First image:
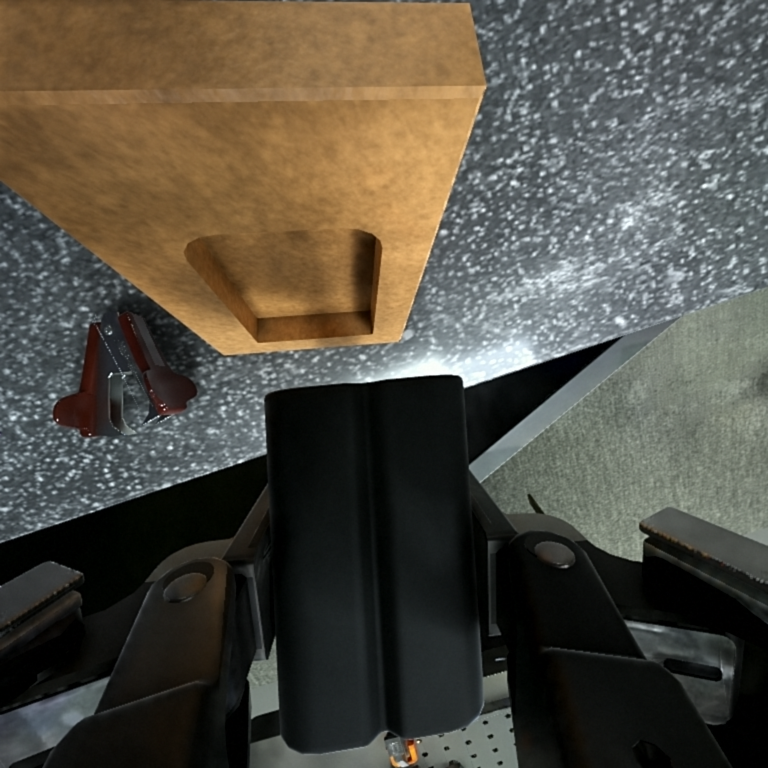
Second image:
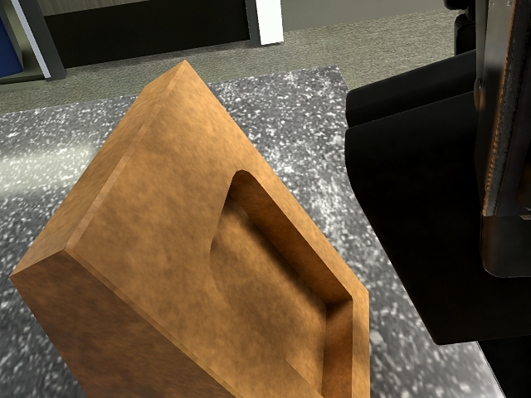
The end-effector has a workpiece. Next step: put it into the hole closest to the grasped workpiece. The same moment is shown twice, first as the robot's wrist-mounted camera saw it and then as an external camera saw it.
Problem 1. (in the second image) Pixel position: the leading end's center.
(389, 214)
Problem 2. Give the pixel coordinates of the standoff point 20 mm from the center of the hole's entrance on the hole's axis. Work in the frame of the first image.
(307, 367)
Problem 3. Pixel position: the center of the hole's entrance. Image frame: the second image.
(294, 289)
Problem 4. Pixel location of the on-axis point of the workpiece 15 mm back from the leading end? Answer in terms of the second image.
(445, 198)
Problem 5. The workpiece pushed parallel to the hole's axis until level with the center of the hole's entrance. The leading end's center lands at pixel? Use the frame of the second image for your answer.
(298, 249)
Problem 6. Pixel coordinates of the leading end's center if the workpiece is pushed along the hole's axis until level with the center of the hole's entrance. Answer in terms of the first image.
(354, 297)
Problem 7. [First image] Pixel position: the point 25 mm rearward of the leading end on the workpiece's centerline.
(372, 483)
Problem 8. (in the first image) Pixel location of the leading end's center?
(363, 392)
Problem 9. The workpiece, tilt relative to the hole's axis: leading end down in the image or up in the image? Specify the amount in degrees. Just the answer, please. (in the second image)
5 deg up
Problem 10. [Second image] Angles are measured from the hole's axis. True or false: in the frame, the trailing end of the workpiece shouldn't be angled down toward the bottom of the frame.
True
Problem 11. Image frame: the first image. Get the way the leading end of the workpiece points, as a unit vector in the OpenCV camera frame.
[-0.10, -0.99, 0.10]
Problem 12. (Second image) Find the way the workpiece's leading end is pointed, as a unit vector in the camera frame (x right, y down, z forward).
[-0.87, 0.29, 0.40]
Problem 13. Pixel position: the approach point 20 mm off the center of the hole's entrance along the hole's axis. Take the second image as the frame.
(360, 266)
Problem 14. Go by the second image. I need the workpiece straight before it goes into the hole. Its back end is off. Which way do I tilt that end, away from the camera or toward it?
Toward the camera.
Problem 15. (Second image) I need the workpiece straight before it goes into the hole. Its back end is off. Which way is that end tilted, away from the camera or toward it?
Away from the camera.
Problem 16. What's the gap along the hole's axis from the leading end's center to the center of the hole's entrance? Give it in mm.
28.7 mm
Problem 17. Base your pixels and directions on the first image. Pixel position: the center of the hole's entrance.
(303, 301)
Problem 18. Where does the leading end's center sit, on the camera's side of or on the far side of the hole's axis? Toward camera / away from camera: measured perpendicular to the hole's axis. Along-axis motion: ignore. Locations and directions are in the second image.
far side
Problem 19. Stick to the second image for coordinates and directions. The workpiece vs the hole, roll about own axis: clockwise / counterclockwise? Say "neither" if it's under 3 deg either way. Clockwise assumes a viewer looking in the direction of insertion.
neither
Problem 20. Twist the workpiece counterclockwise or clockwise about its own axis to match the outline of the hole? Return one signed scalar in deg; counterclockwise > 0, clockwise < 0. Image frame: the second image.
-1
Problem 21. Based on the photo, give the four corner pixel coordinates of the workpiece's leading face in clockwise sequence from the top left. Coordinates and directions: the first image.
(252, 389), (472, 369), (419, 394), (305, 404)
